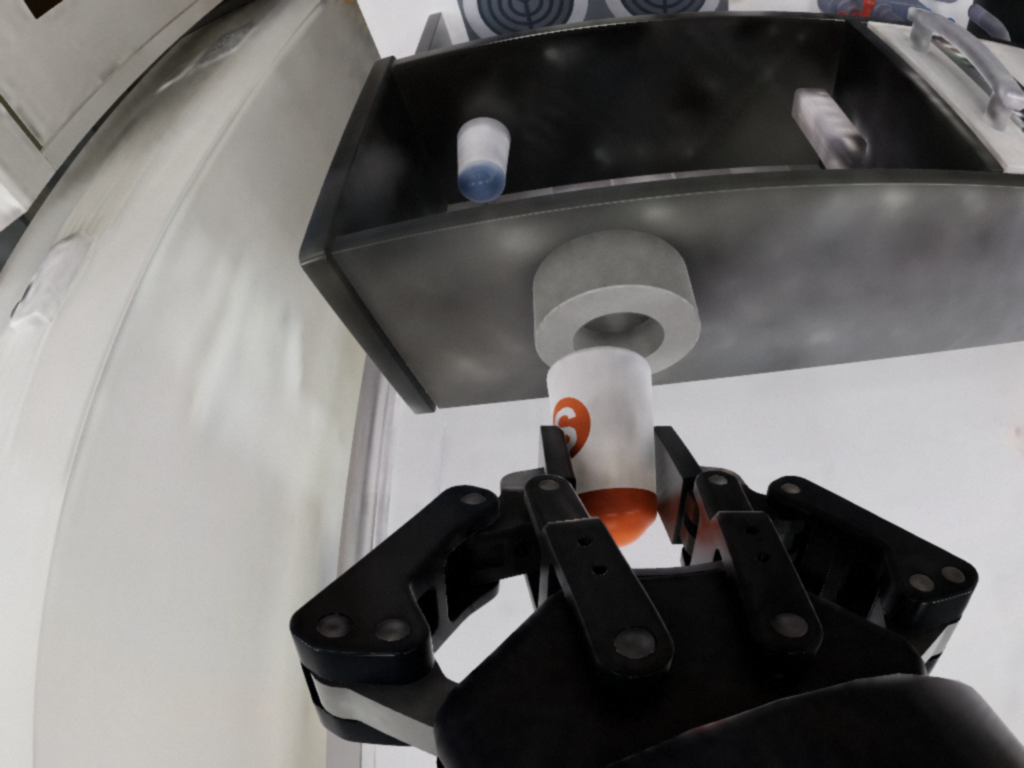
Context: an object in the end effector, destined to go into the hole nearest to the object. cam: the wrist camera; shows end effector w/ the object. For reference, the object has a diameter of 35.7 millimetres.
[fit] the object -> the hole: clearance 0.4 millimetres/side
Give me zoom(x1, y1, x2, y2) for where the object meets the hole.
zoom(450, 130, 950, 630)
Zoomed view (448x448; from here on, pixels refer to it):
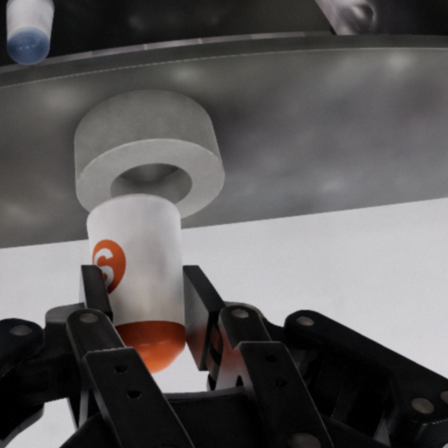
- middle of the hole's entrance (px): (151, 188)
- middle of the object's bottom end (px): (133, 217)
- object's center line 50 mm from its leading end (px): (144, 345)
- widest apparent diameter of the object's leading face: 92 px
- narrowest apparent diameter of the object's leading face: 46 px
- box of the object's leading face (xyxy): [86, 191, 178, 238]
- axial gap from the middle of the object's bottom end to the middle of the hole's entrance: 23.6 mm
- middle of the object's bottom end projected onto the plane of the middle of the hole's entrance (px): (127, 167)
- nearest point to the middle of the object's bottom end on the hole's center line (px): (157, 235)
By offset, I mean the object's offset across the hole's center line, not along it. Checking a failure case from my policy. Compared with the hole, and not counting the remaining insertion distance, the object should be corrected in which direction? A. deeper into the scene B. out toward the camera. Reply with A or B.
A
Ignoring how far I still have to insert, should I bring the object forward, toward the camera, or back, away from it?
I should bring it back.
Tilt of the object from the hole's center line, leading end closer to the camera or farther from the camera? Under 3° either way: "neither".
neither
